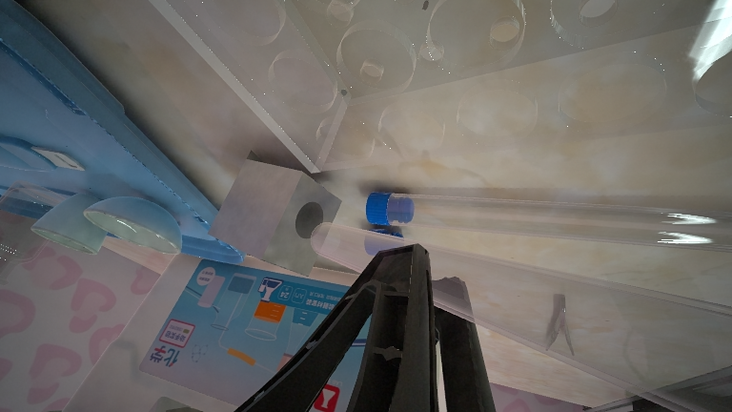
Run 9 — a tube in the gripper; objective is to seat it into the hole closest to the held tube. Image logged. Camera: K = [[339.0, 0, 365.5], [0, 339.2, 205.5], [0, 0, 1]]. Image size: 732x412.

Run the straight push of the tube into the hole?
Not yet. Swing the tube's back end 28 degrees further from the camera, pivoting on its leading end. Shift the tube 5.4 mm toward the top of the picture and 7.1 mm nearer to the camera. Then guide it straight in.
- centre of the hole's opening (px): (309, 220)
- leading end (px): (326, 239)
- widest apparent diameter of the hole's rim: 38 px
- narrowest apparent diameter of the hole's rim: 26 px
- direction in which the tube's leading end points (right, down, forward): [-0.47, -0.03, 0.88]
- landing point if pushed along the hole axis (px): (315, 235)
